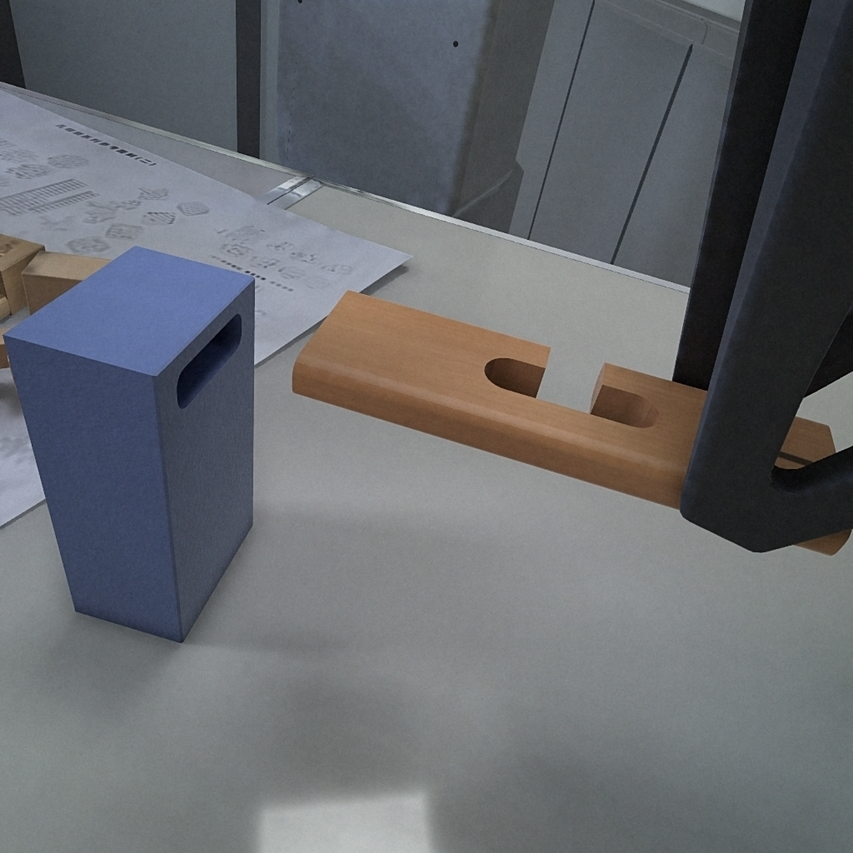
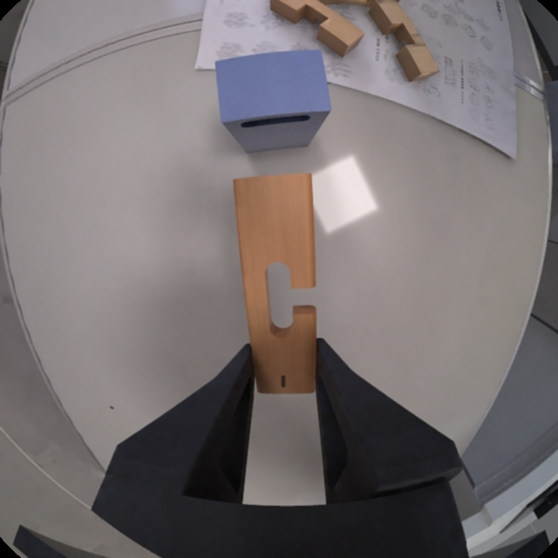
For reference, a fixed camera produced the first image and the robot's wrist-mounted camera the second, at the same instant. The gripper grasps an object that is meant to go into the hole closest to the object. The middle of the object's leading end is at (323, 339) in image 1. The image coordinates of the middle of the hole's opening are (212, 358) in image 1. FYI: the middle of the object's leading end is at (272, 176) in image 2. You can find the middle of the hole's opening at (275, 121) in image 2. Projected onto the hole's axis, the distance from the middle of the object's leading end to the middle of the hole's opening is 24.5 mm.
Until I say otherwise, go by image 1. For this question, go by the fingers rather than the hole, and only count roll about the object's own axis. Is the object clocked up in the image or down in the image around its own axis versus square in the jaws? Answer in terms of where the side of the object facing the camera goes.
Down

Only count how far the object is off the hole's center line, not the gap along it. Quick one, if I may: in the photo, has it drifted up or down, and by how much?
Up, 9 mm

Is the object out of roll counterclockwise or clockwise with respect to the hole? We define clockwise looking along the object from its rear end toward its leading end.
Counterclockwise
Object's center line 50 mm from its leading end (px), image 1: (586, 415)
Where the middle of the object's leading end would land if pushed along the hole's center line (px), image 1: (199, 306)

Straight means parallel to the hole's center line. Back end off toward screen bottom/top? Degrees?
Toward screen bottom, 2°
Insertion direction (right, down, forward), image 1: [-0.96, -0.26, 0.07]
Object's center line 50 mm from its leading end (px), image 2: (280, 307)

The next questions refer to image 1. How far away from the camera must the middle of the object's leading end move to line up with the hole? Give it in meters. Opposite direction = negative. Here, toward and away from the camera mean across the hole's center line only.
0.012
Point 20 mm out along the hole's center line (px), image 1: (304, 383)

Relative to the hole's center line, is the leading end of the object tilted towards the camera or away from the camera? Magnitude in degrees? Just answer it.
Away, 3°

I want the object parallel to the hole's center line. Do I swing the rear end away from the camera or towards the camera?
Away
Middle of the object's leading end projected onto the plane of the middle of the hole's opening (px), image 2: (263, 111)
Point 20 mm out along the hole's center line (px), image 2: (281, 166)
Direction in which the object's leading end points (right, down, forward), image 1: [-0.95, -0.29, 0.11]

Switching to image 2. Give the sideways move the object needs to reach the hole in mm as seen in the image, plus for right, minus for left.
+4 mm

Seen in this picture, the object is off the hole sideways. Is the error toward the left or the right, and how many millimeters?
Toward the left, 4 mm
